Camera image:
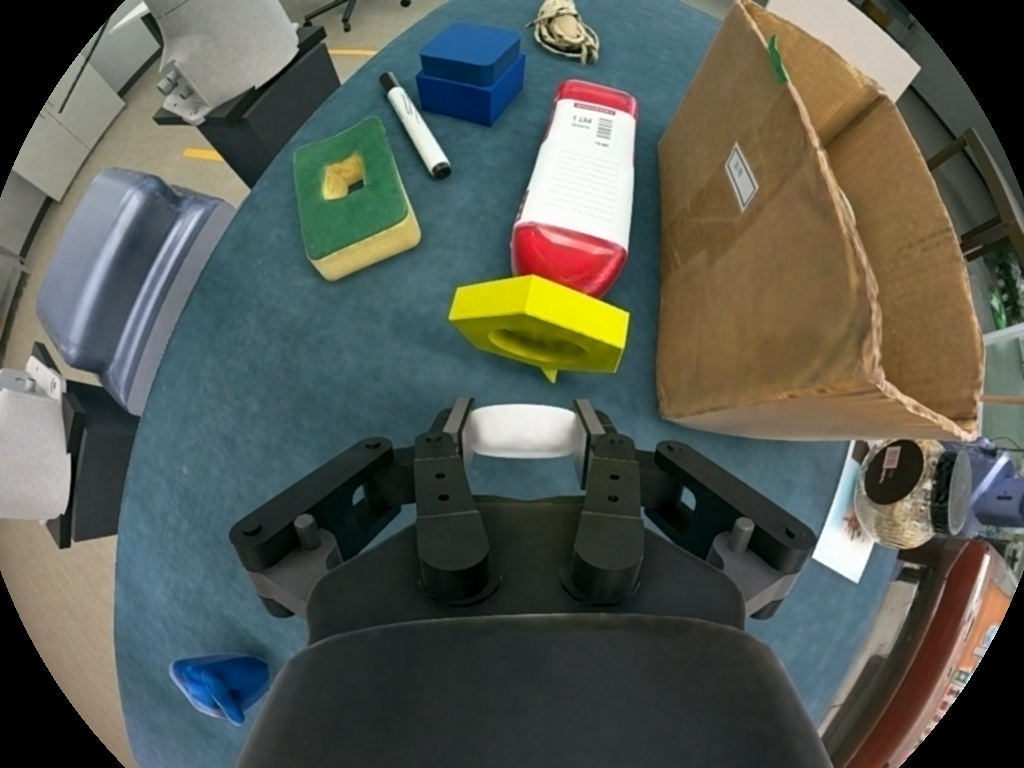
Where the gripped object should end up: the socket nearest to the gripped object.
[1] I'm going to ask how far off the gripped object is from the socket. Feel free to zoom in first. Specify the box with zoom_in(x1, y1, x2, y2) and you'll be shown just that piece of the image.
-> zoom_in(460, 290, 640, 470)
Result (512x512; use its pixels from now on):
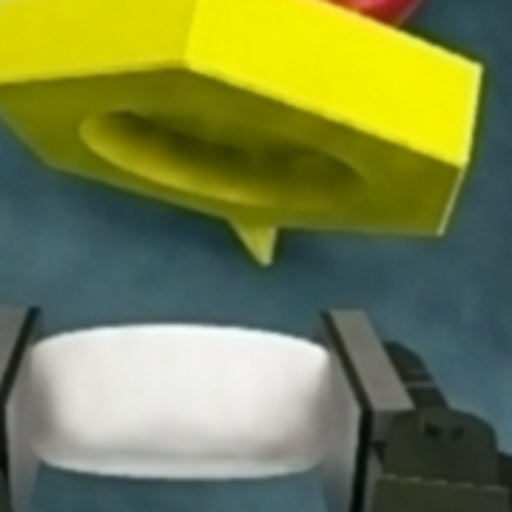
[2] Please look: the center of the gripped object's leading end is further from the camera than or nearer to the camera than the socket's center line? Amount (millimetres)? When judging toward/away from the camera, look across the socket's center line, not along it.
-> further, 0.1 mm
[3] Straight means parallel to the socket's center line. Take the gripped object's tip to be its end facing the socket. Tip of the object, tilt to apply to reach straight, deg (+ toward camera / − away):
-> 7°
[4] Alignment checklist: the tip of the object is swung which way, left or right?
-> left
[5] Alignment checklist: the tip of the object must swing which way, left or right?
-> right
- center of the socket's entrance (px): (223,164)
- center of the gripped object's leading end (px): (180,358)
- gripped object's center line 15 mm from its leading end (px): (178,467)
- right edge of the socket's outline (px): (366,197)
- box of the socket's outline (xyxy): [79, 110, 369, 209]
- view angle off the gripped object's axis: 79 degrees
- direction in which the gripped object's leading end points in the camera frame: [0.03, -0.96, 0.28]
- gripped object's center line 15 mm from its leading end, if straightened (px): (156,465)
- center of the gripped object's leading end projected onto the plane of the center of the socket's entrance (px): (224,165)
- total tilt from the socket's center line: 13 degrees
